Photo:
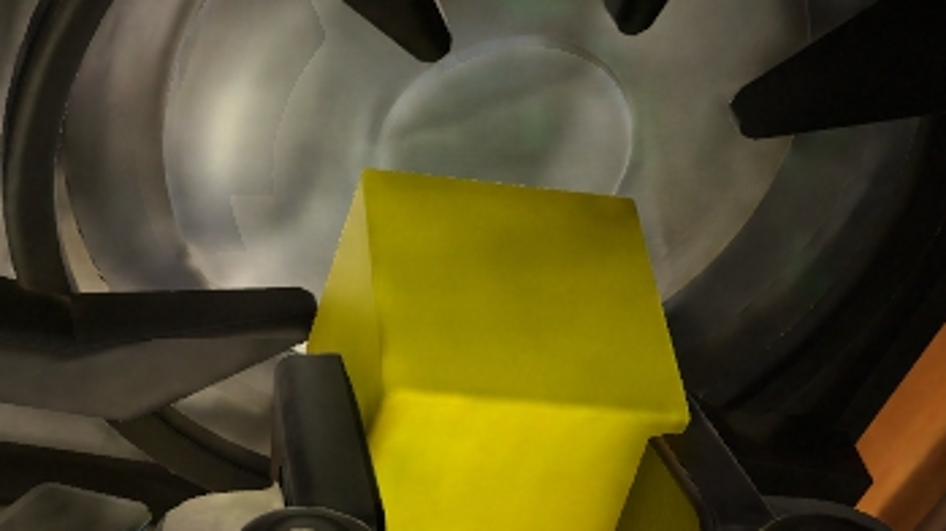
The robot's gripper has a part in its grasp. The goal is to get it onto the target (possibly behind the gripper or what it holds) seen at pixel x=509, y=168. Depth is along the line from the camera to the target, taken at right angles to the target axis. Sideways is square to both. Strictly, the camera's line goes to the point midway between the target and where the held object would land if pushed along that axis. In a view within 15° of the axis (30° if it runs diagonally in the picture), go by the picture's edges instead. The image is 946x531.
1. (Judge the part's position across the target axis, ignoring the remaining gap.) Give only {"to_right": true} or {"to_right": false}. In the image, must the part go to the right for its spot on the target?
{"to_right": true}
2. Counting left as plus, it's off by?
9.6 mm
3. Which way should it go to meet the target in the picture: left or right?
Right
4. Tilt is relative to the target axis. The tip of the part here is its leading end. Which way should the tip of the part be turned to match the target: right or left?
Left
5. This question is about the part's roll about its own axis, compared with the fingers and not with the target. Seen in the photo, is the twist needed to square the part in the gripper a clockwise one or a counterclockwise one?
It's a counterclockwise twist.
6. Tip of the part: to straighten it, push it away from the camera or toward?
Away
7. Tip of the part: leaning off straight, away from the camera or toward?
Toward
